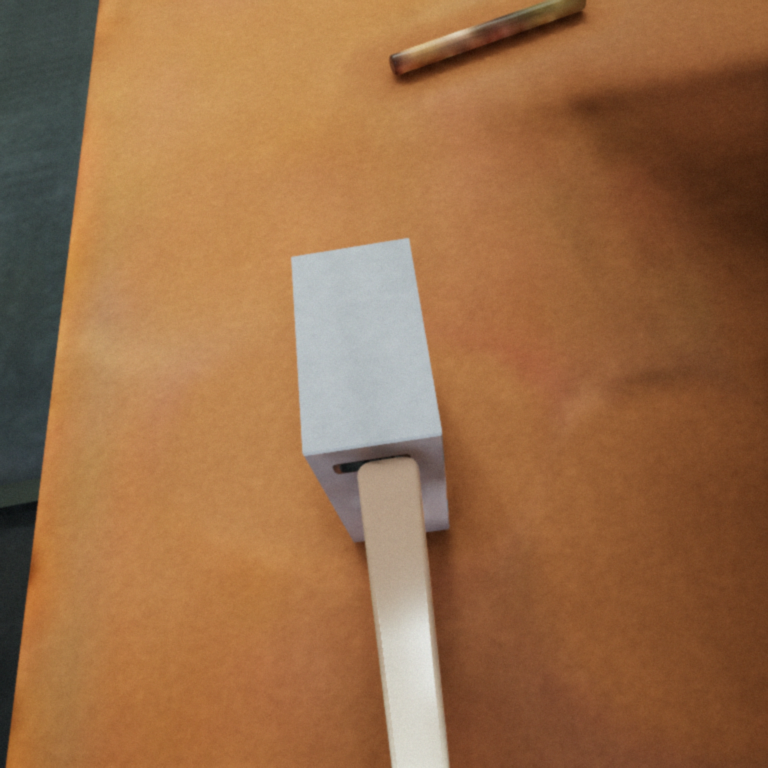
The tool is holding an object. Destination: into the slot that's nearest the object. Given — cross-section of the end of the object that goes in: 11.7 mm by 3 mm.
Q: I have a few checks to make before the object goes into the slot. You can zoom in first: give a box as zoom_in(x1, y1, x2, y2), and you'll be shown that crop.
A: zoom_in(180, 370, 500, 690)
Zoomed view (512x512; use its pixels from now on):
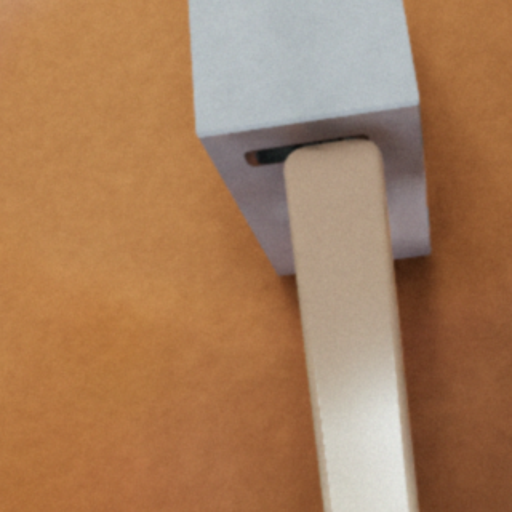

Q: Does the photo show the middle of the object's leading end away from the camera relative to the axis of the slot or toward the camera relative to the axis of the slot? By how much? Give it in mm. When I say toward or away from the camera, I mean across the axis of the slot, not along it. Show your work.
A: Leading end at (331,148), slot at (307,150)
Gap along the axis ≈ 2.0 mm
Pushed straight in, it lands at (329,132)
Its miss has a component of 15.3 px toward the camera
Scale that way ≈ 3.1 px/mm
Offset = 15.3 / 3.1 = 4.9 mm
Final answer: Toward, 4.9 mm

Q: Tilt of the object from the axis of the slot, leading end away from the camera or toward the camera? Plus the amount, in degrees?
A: Away, 21°

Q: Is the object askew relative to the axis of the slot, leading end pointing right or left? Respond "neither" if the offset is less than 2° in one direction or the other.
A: neither

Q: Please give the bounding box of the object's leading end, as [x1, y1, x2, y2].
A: [285, 132, 376, 163]

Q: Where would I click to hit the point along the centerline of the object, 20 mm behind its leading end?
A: (346,285)

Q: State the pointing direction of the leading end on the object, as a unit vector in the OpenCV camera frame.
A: [-0.08, -0.64, 0.77]

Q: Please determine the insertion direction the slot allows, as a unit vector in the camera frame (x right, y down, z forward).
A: [-0.11, -0.87, 0.48]

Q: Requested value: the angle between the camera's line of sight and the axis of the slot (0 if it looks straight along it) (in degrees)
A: 68°

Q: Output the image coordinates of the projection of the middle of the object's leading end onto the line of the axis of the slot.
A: (309,165)

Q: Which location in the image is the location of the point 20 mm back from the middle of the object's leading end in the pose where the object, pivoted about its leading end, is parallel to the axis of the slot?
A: (351,314)
